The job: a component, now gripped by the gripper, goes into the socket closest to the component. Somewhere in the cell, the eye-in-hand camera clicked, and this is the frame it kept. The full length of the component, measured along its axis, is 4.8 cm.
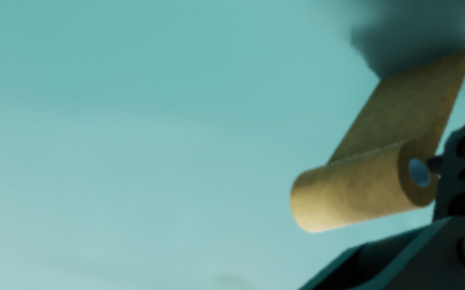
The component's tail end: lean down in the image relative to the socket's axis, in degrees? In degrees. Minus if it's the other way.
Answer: +3

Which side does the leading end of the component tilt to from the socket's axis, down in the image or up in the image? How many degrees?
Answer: Up, 3°

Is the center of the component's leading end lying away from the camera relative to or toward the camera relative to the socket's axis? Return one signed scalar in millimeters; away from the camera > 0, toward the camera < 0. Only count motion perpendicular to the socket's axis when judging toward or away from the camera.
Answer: +2.6

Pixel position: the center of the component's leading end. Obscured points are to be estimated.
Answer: (434, 166)

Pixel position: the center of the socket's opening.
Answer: (419, 172)

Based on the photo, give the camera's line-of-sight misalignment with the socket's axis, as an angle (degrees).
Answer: 52°

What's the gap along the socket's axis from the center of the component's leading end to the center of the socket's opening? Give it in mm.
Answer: 3.6 mm

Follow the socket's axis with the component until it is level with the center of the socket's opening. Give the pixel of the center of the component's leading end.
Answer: (424, 169)
